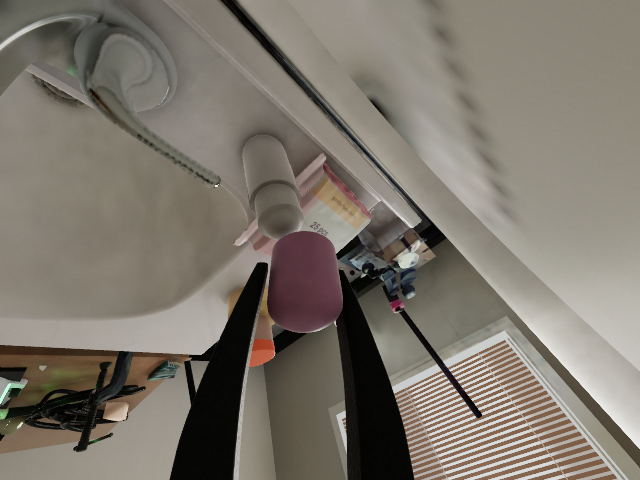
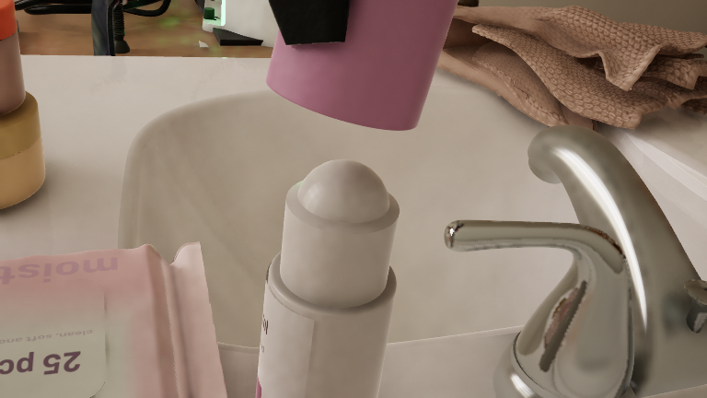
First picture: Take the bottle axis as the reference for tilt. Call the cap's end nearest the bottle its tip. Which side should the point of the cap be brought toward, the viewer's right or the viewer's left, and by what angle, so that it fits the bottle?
The viewer's left, 11°
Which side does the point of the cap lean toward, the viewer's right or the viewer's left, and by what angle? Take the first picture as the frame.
The viewer's right, 11°
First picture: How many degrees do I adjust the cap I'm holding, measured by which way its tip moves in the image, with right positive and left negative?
-11°
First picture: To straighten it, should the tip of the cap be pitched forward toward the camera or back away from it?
The tip should be pitched forward toward the camera.
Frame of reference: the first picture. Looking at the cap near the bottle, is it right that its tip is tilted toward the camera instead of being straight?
No
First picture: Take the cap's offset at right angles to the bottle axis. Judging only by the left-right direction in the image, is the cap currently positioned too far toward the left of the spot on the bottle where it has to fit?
No
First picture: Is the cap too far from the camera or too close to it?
Too far from the camera, by 1.4 mm.
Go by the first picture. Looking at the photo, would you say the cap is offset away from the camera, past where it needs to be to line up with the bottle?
Yes
